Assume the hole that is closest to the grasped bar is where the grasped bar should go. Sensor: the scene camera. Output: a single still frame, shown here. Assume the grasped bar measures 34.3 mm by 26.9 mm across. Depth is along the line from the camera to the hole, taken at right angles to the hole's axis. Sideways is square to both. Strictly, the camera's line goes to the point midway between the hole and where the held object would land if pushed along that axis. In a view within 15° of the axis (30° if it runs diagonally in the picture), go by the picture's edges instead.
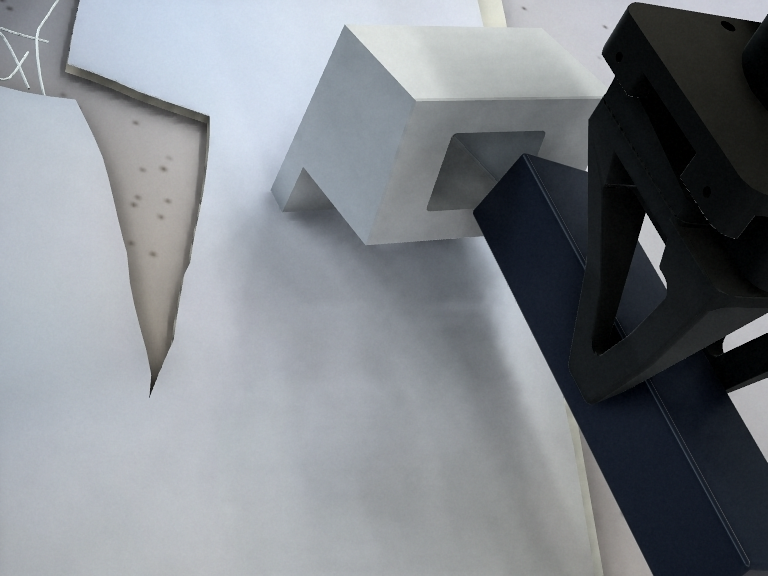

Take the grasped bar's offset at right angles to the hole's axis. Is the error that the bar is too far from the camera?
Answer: Yes
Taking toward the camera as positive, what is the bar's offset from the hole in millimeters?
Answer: -16 mm
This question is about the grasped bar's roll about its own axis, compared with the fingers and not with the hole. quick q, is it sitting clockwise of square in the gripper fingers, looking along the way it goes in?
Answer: yes
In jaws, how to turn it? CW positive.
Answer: -11°
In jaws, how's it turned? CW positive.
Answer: +11°
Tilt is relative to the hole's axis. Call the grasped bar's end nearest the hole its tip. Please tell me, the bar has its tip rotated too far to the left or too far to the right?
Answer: Too far to the right.
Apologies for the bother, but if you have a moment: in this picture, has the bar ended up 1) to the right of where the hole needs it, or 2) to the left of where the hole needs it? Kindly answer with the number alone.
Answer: 1
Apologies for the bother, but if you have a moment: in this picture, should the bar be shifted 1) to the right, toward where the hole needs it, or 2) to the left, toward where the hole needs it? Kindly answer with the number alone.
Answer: 2
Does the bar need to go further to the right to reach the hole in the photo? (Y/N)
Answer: N
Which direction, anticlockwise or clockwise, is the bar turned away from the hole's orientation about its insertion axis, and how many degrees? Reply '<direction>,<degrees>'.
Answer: clockwise,14
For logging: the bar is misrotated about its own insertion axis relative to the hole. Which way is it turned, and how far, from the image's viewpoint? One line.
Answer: clockwise 14 degrees
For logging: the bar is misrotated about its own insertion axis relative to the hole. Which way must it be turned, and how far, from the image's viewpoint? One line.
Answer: counterclockwise 14 degrees
